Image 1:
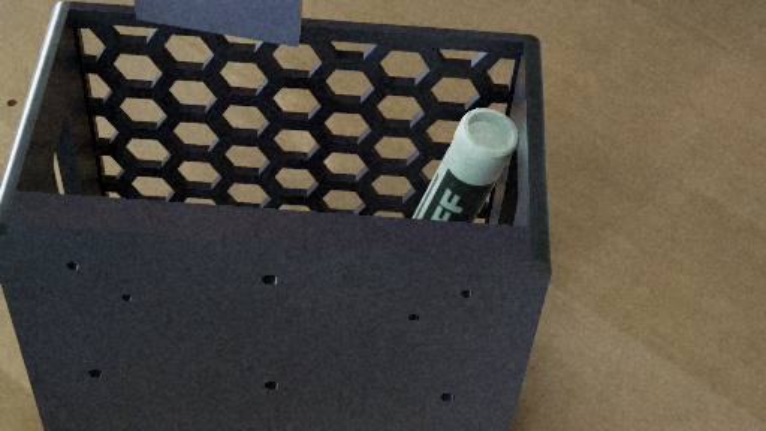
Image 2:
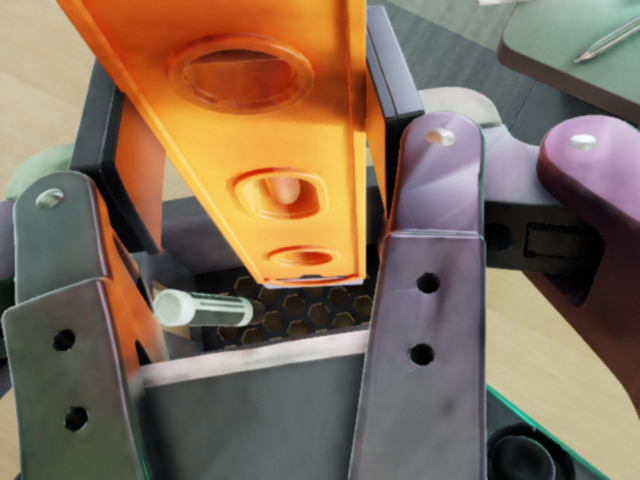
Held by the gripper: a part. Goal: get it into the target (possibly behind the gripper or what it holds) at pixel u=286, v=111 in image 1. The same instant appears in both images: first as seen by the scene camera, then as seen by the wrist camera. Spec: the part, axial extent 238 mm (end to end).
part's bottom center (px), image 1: [219, 21]
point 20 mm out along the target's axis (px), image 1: [285, 55]
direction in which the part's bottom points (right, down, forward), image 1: [-0.07, 0.61, 0.79]
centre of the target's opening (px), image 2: [274, 269]
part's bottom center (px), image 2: [313, 276]
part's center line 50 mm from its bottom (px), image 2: [306, 249]
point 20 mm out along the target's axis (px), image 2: [270, 260]
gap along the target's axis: 20 mm
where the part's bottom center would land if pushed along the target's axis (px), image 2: [315, 284]
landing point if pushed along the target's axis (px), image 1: [222, 78]
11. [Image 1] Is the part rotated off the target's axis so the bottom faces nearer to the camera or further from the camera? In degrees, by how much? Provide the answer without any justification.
further, 2°
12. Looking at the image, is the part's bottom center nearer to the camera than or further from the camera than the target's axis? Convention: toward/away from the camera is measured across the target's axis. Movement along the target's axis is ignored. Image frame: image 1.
further
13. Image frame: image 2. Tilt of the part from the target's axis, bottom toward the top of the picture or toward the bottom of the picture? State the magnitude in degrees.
down, 1°
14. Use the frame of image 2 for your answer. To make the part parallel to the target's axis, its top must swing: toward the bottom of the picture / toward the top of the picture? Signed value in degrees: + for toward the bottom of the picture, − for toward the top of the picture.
1
